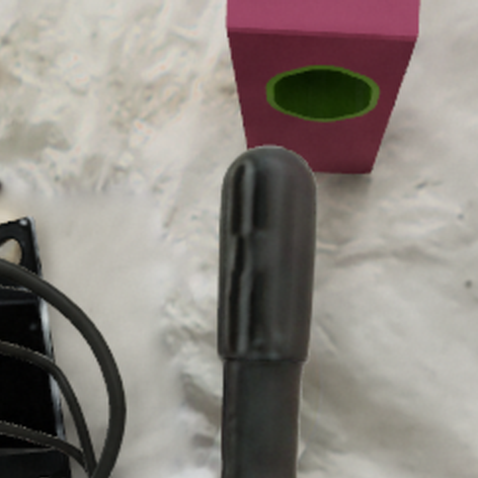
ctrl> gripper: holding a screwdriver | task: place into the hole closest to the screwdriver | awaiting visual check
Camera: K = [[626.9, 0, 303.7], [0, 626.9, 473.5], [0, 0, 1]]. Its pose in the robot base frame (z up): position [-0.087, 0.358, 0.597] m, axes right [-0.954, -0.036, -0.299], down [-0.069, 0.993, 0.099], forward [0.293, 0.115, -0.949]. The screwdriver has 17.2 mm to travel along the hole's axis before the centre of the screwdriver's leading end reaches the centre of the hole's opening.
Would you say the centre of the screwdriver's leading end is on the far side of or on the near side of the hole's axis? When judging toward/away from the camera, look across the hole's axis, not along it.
Near side
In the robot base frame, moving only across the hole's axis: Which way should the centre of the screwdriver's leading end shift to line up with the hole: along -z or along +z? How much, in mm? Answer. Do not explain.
15.5 mm -z
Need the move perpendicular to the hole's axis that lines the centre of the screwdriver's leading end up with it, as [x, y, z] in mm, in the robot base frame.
[-5.8, 0.0, -15.5]
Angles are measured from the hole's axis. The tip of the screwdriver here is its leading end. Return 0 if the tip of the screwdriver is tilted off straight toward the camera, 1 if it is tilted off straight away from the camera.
0
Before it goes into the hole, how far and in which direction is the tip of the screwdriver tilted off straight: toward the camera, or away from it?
2° toward the camera
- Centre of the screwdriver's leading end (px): (271, 152)
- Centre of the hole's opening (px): (322, 96)
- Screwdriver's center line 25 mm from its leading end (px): (267, 279)
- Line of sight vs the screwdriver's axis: 71 degrees
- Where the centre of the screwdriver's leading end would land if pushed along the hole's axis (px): (273, 62)
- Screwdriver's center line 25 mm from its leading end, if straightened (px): (267, 278)
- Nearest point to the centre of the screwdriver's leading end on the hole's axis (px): (319, 177)
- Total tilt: 2 degrees
